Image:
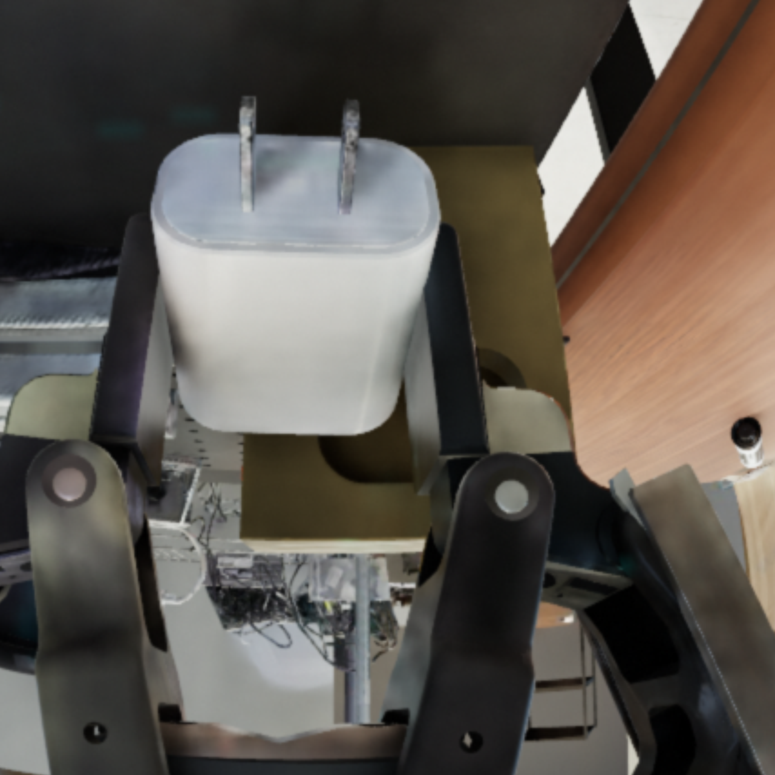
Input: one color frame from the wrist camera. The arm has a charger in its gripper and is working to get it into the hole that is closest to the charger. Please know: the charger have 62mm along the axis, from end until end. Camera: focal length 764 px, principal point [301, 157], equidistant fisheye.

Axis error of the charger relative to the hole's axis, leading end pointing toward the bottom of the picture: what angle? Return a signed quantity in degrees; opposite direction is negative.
16

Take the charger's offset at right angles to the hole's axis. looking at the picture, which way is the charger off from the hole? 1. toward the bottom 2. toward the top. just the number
2

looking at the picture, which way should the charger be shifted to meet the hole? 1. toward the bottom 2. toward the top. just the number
1

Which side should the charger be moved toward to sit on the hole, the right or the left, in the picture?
right

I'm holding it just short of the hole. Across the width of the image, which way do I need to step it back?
To the right.

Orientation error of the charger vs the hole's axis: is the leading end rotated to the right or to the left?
Left

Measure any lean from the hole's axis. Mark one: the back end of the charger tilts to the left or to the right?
right

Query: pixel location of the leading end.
[288, 378]

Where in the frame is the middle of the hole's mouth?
[425, 414]

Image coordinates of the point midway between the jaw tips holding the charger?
[294, 249]

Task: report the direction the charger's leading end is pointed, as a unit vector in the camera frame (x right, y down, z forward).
[-0.03, 0.76, 0.65]

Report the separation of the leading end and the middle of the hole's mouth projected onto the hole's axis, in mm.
17 mm

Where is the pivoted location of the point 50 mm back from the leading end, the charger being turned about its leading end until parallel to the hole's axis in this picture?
[265, 257]

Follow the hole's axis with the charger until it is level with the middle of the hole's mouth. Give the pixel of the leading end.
[293, 402]

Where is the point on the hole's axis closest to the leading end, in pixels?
[435, 391]
